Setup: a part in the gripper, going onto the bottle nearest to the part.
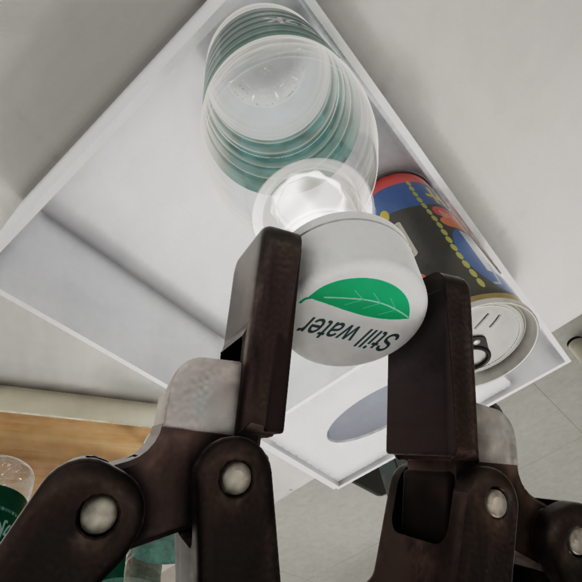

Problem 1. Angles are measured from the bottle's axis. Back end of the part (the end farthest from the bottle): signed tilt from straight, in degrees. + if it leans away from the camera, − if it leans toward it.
3°
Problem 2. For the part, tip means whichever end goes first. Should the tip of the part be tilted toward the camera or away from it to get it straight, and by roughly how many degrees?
Away from the camera, 3°
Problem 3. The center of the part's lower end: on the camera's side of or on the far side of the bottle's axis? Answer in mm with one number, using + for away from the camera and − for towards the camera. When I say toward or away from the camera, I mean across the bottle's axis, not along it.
4
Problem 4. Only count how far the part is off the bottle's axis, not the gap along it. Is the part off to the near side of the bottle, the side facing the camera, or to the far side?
far
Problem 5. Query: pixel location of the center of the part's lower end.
(340, 271)
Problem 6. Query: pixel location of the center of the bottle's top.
(325, 254)
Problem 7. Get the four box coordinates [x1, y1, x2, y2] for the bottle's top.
[270, 204, 379, 297]
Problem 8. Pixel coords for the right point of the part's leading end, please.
(410, 249)
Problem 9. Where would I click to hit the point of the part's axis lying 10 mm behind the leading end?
(349, 300)
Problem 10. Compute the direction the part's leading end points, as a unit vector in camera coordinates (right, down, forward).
[-0.10, -0.66, 0.74]
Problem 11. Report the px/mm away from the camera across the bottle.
3.6
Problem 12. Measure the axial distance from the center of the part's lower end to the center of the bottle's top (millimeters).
3
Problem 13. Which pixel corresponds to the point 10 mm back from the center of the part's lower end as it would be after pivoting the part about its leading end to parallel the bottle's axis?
(350, 297)
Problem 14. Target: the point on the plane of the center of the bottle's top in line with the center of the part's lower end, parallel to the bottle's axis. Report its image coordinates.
(338, 264)
